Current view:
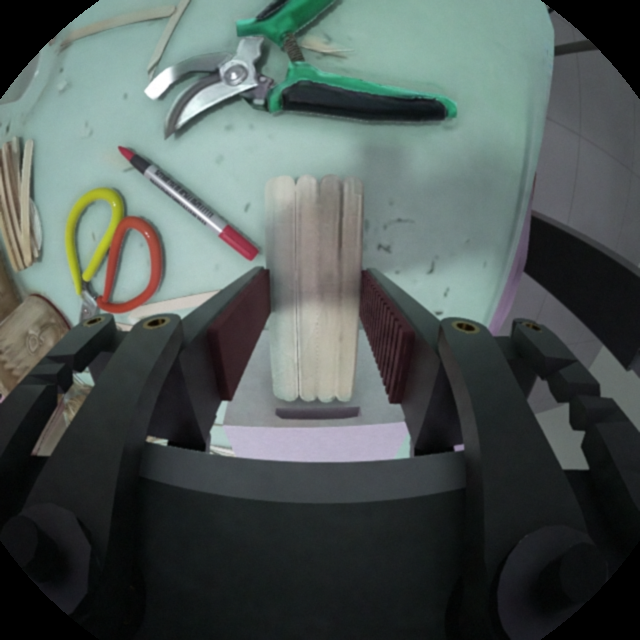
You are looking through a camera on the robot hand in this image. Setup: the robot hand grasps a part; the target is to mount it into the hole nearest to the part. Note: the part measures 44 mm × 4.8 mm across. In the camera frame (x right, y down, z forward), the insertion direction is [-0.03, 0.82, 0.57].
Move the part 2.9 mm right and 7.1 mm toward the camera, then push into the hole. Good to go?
No. Swing the part's back end 15.6° toward the camera, pivoting on its leading end. Twist it 3.4° counterclockwise, as seen from its back end. Then make that move, and guide it straight in.
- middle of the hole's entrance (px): (318, 413)
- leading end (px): (313, 399)
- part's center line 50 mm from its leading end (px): (313, 313)
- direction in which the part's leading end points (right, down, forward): [-0.01, 0.95, 0.32]
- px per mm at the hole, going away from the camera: 1.5
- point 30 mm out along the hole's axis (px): (320, 376)
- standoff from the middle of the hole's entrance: 3.2 mm
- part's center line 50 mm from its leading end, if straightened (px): (315, 326)
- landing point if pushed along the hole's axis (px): (313, 403)
